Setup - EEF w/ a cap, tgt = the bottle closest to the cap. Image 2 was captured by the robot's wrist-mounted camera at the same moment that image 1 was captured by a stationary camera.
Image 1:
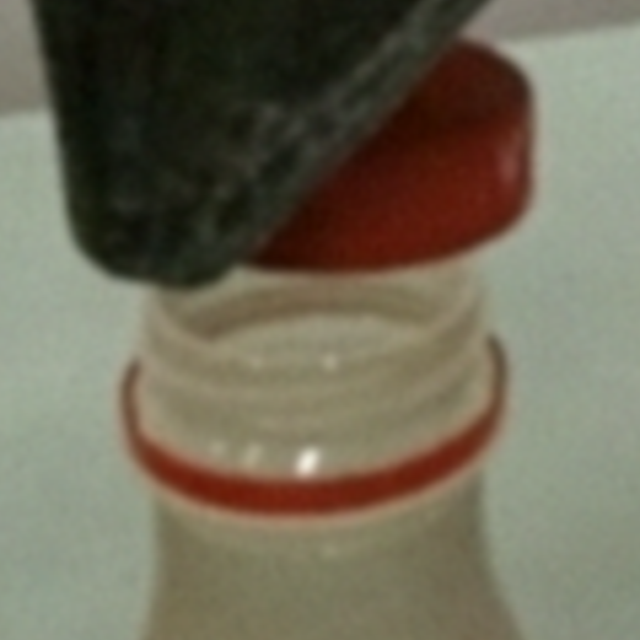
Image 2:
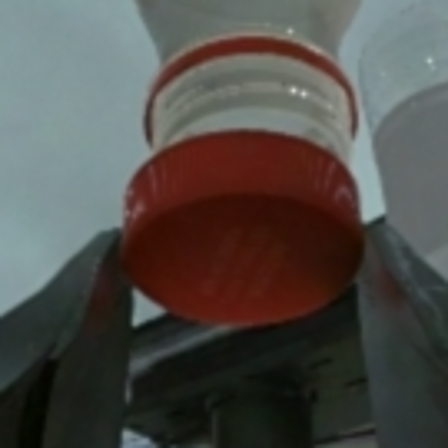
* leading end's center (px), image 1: [340, 185]
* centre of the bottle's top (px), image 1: [315, 276]
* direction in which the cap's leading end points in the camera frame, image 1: [-0.05, 0.95, 0.32]
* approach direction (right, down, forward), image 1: [-0.03, 0.95, 0.31]
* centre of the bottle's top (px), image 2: [252, 173]
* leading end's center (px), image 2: [242, 209]
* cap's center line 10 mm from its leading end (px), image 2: [243, 257]
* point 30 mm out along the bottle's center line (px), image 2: [258, 320]
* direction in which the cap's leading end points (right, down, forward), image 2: [-0.03, -0.76, 0.65]
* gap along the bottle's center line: 10 mm
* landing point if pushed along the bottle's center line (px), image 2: [240, 166]
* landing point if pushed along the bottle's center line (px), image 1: [342, 269]
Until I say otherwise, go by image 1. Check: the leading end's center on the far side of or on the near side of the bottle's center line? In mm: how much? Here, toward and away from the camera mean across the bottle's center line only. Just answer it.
far side, 1 mm
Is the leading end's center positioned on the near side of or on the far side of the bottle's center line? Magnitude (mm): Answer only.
far side, 1 mm
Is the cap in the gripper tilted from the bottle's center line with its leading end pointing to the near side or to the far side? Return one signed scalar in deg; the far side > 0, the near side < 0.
0
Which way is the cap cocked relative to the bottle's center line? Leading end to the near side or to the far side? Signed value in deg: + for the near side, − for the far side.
0
